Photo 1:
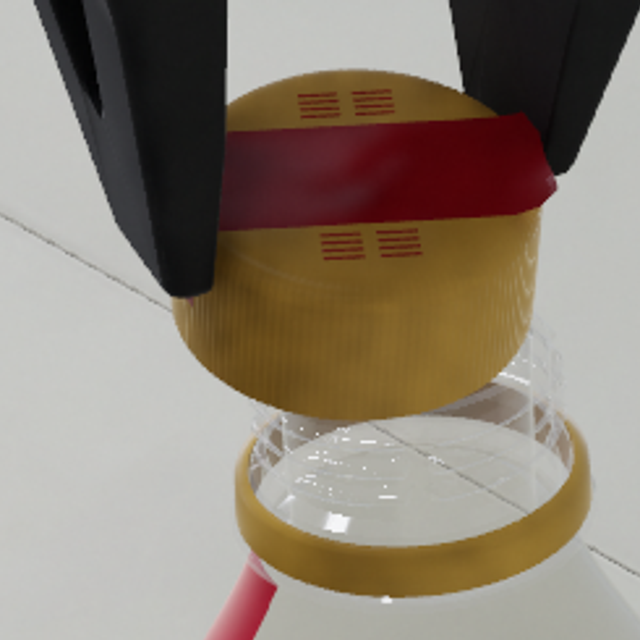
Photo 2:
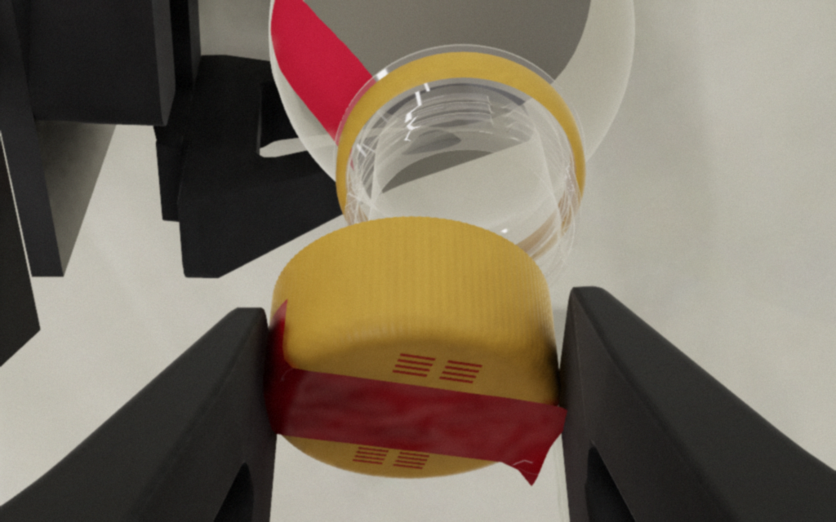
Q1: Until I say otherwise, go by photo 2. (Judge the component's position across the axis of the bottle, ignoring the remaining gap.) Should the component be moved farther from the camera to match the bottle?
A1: No
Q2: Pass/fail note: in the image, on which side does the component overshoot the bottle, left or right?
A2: Left
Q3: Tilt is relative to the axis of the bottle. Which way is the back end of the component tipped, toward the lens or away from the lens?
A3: Away from the lens
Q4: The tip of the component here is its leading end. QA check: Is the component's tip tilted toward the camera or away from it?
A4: The tip is tilted 14° toward the camera.
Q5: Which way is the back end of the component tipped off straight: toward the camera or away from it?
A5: The back end is tipped away from the camera.
